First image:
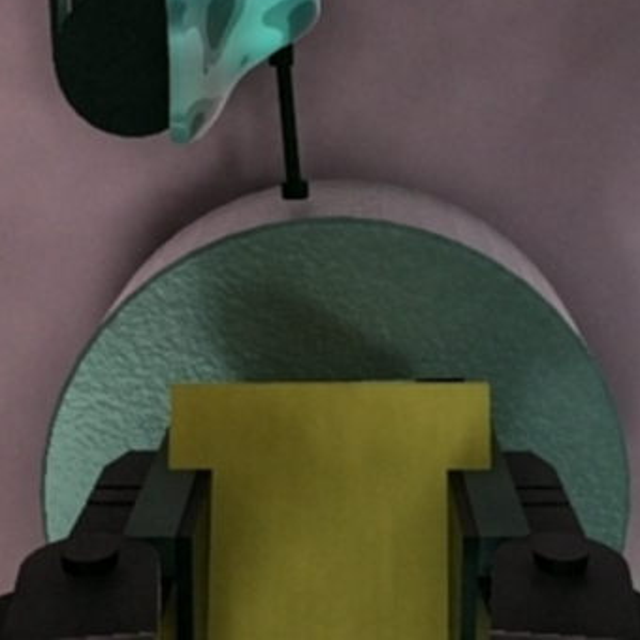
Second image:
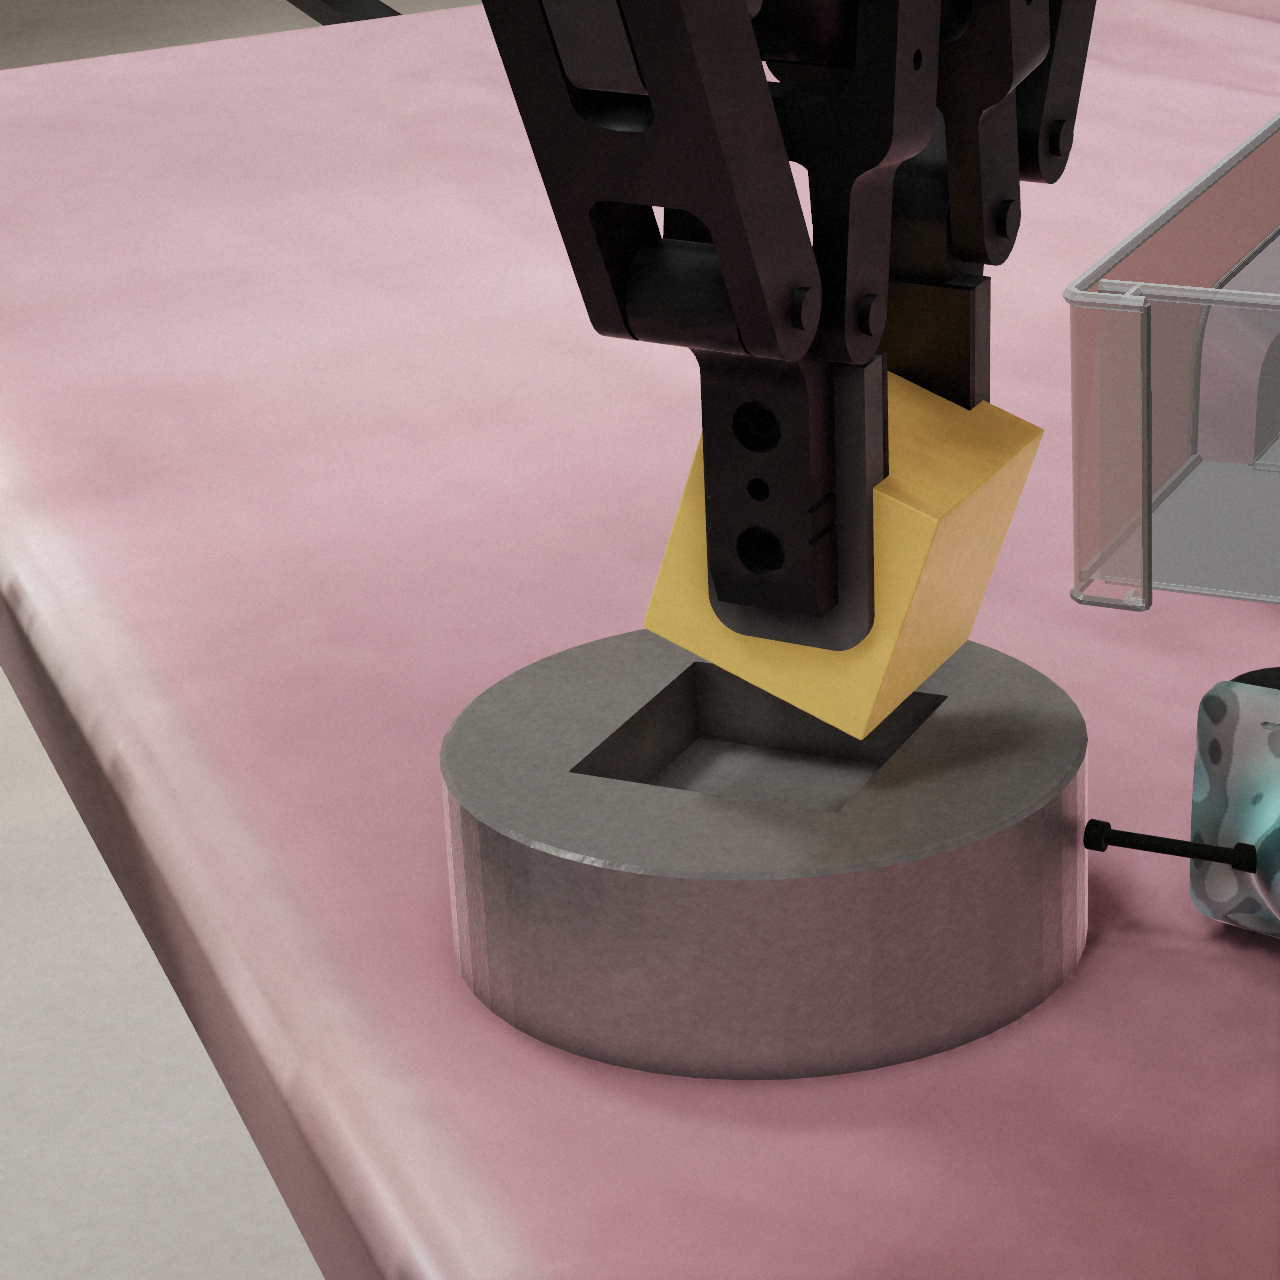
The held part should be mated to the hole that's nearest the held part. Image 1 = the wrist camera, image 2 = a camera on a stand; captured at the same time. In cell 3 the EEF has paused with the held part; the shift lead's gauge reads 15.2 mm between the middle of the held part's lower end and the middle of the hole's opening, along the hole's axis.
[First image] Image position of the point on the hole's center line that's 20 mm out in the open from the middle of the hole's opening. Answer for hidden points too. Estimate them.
(332, 575)
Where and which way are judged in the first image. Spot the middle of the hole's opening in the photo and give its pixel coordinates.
(336, 506)
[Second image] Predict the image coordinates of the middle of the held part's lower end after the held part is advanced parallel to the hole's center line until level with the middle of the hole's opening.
(811, 740)
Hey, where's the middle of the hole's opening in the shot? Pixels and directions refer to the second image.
(762, 733)
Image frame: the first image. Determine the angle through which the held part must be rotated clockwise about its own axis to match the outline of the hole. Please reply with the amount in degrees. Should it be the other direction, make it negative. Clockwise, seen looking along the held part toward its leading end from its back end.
-2.1
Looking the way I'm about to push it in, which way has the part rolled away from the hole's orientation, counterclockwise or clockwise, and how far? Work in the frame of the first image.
Clockwise, 2.1°.
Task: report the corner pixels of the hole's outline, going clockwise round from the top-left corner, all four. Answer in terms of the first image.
(191, 387), (470, 377), (475, 620), (206, 630)
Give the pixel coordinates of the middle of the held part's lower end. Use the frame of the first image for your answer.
(331, 507)
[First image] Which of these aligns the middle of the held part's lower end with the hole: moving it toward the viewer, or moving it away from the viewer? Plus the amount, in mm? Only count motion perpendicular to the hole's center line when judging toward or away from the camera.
7.1 mm away
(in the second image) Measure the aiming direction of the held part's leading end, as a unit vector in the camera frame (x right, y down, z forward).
[-0.25, 0.82, 0.52]
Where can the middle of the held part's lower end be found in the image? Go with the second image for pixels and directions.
(808, 633)
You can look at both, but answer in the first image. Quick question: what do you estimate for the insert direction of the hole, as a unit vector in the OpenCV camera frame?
[-0.01, -0.19, 0.98]
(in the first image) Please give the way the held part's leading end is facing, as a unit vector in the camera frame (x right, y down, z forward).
[-0.03, 0.15, 0.99]
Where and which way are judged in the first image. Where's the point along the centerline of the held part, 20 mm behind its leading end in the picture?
(330, 524)
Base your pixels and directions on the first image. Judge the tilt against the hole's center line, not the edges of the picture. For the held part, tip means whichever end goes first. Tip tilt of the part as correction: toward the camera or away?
As correction, the tip should be tilted 20.0° toward the camera.
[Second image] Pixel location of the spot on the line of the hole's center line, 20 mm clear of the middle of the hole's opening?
(756, 593)
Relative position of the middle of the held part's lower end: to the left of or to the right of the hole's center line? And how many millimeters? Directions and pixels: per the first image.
0.6 mm left
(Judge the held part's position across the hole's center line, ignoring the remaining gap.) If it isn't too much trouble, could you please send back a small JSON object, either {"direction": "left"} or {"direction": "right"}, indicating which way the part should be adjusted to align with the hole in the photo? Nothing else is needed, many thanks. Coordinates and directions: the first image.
{"direction": "right"}
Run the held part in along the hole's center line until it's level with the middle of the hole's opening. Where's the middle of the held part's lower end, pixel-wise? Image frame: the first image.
(333, 460)
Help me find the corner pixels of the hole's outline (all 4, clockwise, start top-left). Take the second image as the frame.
(567, 772), (695, 661), (949, 696), (836, 813)
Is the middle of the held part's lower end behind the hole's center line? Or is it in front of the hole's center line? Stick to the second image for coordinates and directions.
in front
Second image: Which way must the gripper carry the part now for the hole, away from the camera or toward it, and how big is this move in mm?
Away from the camera, 2.9 mm.
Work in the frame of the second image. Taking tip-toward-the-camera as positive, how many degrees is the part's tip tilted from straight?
-10.1 degrees
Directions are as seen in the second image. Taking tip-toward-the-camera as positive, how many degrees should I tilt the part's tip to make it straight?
10.1 degrees
